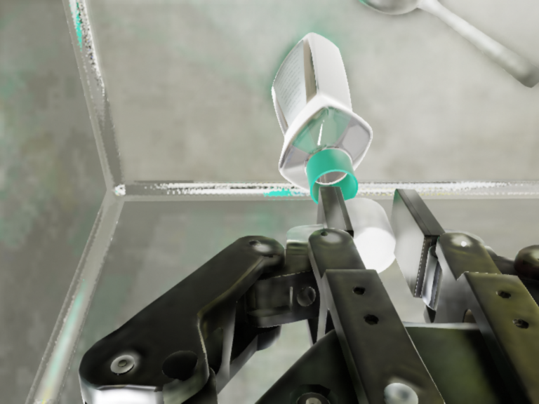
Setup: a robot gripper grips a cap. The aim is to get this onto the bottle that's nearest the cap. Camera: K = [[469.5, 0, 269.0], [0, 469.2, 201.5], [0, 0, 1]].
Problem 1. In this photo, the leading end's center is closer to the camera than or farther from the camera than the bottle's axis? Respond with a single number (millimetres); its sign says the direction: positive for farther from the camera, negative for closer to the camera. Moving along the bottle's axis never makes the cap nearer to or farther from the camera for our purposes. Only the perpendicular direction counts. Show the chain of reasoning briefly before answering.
Leading end at [355, 223], bottle at [334, 189]
Gap along the axis ≈ 21.2 mm
Pushed straight on, it lands at [346, 189]
Its miss has a component of 3.3 px farther from the camera
Scale that way ≈ 1.87 px/mm
Offset = 3.3 / 1.87 = 1.8 mm
So: 1.8
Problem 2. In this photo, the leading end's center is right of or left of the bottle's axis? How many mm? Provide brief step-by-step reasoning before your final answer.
Leading end at [355, 223], bottle at [334, 189]
Gap along the axis ≈ 21.2 mm
Pushed straight on, it lands at [346, 189]
Its miss has a component of 11.8 px right
Scale that way ≈ 2.43 px/mm
Offset = 11.8 / 2.43 = 4.9 mm
So: right, 4.9 mm
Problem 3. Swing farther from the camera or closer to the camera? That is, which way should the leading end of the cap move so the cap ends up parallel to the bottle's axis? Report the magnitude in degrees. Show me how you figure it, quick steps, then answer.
Leading end at [355, 223]
10 mm back along its center line: [360, 239]
If it were straight, that would be at [361, 241]
The difference has a component of 1.8 px closer to the camera
At about 1.95 px/mm, that's 1.8 / 1.95 = 0.9 mm
Its back end leans asin(0.9 / 10) = 5° that way, so its leading end points farther from the camera
So: closer, 5 degrees
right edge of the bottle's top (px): [358, 182]
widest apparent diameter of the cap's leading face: 62 px
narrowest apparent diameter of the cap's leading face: 48 px
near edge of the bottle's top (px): [328, 170]
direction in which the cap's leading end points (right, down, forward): [-0.03, -0.55, 0.83]
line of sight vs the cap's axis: 38 degrees
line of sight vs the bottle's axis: 38 degrees
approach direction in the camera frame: [-0.04, -0.62, 0.78]
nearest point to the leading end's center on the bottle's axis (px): [342, 222]
